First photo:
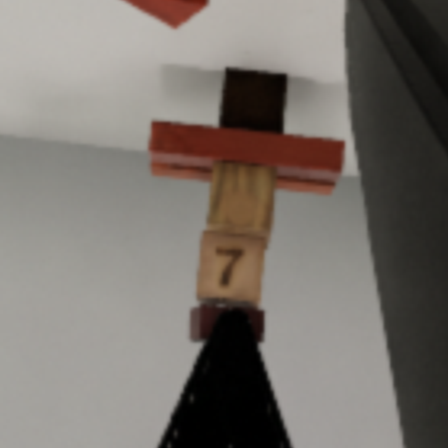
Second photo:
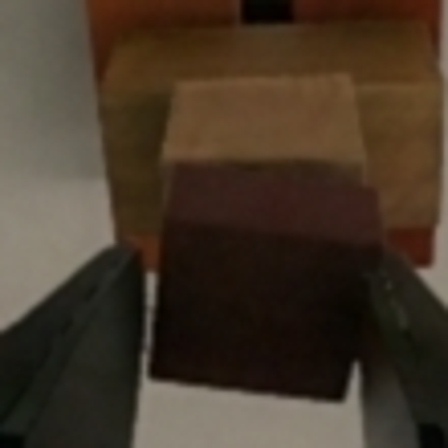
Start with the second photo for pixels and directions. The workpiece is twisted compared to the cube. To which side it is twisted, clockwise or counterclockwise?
Clockwise
